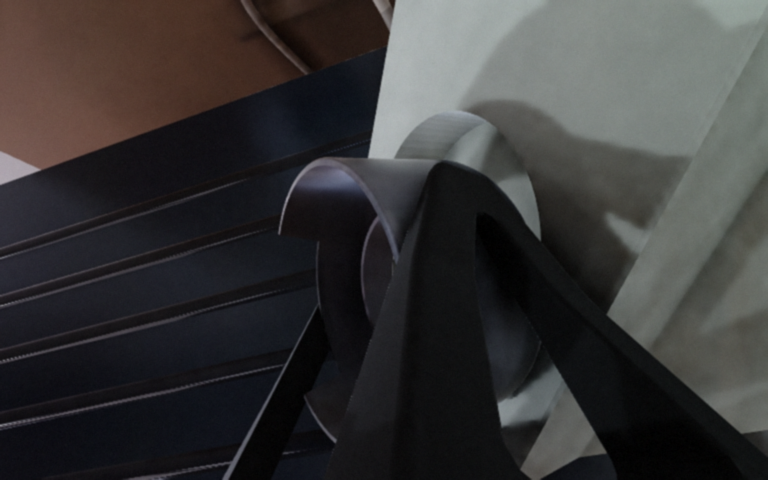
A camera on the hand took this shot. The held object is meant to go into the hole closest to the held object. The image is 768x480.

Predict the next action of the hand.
Swing the held object's back end 4° away from the camera, pivoting on its leading end. Shift the held object 14 mm up in the image and 2 mm away from the camera. Then guide it straight in.
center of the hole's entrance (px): (438, 236)
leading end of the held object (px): (437, 283)
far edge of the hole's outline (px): (380, 247)
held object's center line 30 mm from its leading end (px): (348, 298)
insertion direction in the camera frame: [0.87, -0.06, 0.50]
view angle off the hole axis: 52°
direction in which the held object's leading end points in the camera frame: [0.83, -0.07, 0.56]
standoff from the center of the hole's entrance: 4 mm
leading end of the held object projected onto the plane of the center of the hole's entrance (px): (447, 281)
